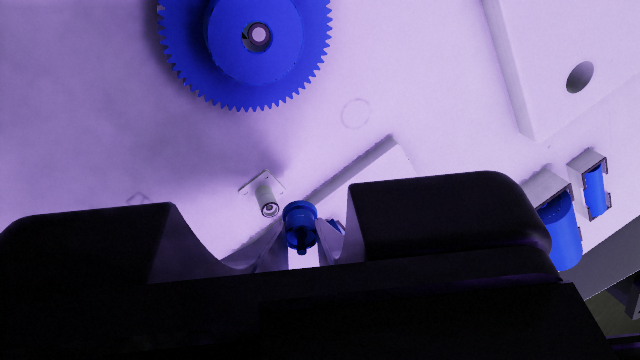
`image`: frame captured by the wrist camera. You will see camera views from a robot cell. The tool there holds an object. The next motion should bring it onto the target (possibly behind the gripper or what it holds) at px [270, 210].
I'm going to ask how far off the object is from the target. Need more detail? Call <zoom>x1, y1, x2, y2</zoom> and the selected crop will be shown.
<zoom>250, 150, 360, 260</zoom>
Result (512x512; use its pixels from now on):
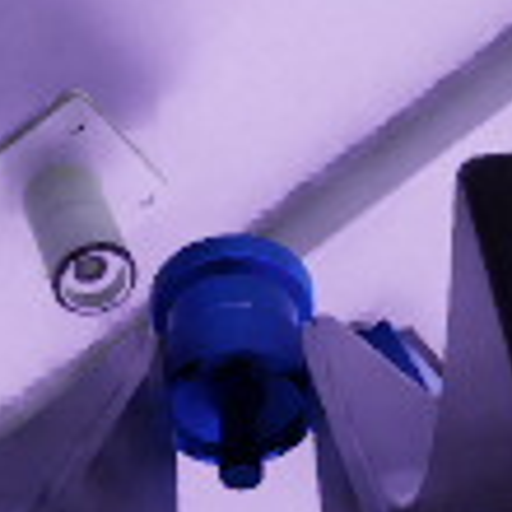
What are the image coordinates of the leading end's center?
[231, 292]
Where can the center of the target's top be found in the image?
[95, 281]
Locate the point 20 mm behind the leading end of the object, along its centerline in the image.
[239, 456]
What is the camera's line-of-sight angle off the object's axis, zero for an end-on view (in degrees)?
42°
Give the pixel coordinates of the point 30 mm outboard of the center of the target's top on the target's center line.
[179, 489]
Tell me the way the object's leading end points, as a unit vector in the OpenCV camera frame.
[-0.07, -0.60, 0.80]
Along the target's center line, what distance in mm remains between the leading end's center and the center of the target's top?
13 mm
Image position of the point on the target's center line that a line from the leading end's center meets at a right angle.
[130, 366]
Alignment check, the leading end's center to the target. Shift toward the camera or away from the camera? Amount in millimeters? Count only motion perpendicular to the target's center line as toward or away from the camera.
Away, 3 mm
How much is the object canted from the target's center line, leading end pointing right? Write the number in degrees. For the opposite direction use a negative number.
15
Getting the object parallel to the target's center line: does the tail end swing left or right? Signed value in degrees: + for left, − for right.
-15
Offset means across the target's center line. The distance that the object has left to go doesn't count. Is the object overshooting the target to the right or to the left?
right
